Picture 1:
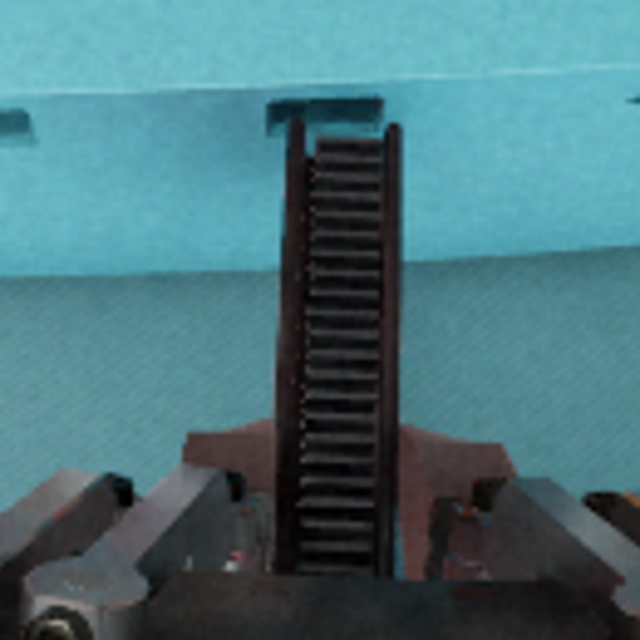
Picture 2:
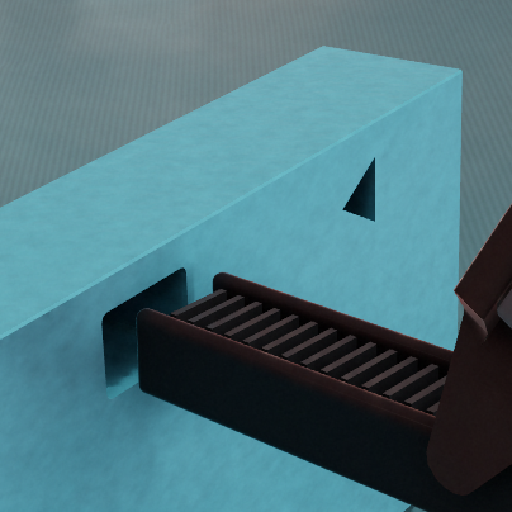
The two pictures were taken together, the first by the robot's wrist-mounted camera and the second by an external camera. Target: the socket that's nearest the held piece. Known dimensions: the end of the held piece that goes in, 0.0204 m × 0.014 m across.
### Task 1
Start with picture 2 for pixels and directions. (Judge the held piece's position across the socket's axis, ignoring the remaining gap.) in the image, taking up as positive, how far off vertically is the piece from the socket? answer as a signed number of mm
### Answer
+2 mm
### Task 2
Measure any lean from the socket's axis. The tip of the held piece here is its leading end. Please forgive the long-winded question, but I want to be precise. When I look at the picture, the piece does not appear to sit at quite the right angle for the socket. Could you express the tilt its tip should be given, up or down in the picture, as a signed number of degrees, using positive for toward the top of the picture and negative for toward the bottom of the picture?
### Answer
-3.4°
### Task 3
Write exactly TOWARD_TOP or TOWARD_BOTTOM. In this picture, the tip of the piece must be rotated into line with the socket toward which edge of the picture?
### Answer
TOWARD_BOTTOM
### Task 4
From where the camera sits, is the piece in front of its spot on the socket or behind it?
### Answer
behind
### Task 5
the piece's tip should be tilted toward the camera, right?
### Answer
yes
